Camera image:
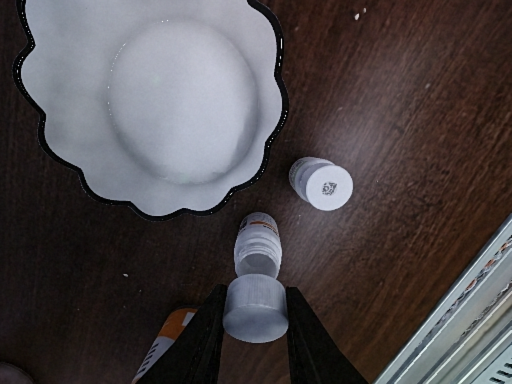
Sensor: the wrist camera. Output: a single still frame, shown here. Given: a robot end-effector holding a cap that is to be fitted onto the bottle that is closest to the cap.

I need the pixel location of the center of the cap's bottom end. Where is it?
(256, 293)

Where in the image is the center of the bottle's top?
(257, 270)

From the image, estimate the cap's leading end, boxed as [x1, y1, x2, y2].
[227, 273, 285, 310]

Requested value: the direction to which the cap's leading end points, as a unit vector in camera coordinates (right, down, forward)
[0.03, -0.44, 0.90]

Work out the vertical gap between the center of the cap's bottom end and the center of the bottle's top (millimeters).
14 mm

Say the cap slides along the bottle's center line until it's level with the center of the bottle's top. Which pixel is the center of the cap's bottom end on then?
(256, 274)

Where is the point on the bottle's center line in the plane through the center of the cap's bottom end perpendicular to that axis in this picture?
(256, 288)

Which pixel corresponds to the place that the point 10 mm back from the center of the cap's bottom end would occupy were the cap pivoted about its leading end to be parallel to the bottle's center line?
(255, 310)

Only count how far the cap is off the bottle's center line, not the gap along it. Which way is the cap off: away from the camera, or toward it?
away

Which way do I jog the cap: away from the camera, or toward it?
toward

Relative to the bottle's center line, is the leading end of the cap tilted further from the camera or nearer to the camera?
nearer

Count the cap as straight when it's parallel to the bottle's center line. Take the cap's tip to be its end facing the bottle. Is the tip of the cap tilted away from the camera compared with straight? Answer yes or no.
no

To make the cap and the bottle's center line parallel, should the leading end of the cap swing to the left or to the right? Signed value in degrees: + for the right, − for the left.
0
